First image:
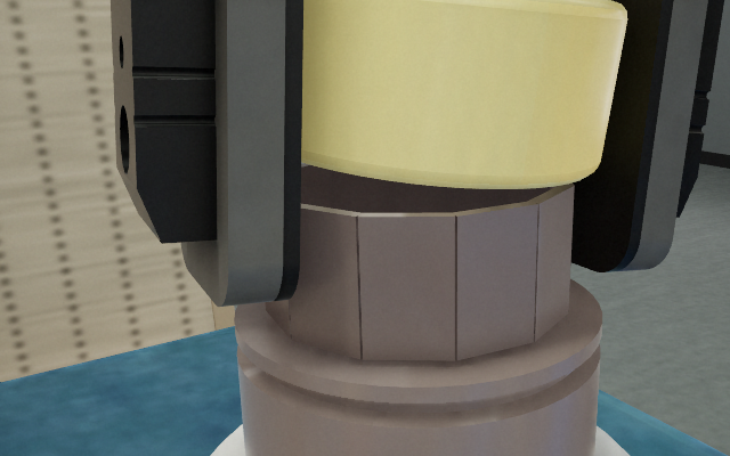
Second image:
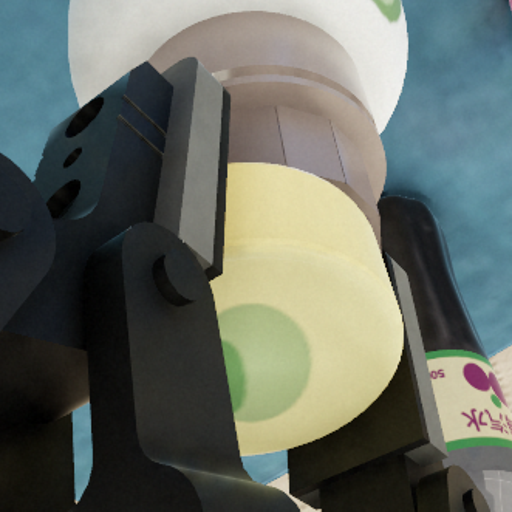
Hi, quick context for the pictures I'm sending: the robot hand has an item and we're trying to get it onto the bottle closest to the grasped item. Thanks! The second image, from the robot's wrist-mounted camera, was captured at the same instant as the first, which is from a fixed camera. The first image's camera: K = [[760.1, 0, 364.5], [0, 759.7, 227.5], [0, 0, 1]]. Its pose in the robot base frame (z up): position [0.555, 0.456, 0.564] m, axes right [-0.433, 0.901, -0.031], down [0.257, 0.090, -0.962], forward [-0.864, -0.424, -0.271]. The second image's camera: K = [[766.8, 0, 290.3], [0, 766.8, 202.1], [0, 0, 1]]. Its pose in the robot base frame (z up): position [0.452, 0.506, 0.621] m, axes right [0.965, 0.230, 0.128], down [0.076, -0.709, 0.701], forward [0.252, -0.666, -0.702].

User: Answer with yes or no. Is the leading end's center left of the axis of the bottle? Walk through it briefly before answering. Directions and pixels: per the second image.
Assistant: Leading end at (241,271), bottle at (269,255)
Gap along the axis ≈ 2.7 mm
Pushed straight on, it lands at (239,258)
Its miss has a component of 30.1 px left
Scale that way ≈ 6.74 px/mm
Offset = 30.1 / 6.74 = 4.5 mm
Answer: Yes
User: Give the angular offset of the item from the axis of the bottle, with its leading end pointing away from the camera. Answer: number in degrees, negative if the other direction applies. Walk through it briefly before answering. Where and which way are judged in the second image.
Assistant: Leading end at (241,271)
10 mm back along its center line: (246,321)
If it were straight, that would be at (247,327)
The difference has a component of 5.5 px towards the camera
At about 4.38 px/mm, that's 5.5 / 4.38 = 1.3 mm
Its tail end leans asin(1.3 / 10) = 7° that way, so its leading end points away from the camera
Answer: +7
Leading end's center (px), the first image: (419,147)
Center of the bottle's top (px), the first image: (414,177)
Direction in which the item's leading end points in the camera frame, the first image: [-0.09, 0.95, 0.30]
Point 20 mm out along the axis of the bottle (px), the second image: (286,369)
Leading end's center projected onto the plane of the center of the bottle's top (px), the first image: (420,169)
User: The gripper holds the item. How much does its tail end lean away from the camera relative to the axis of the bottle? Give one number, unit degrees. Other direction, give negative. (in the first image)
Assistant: -1
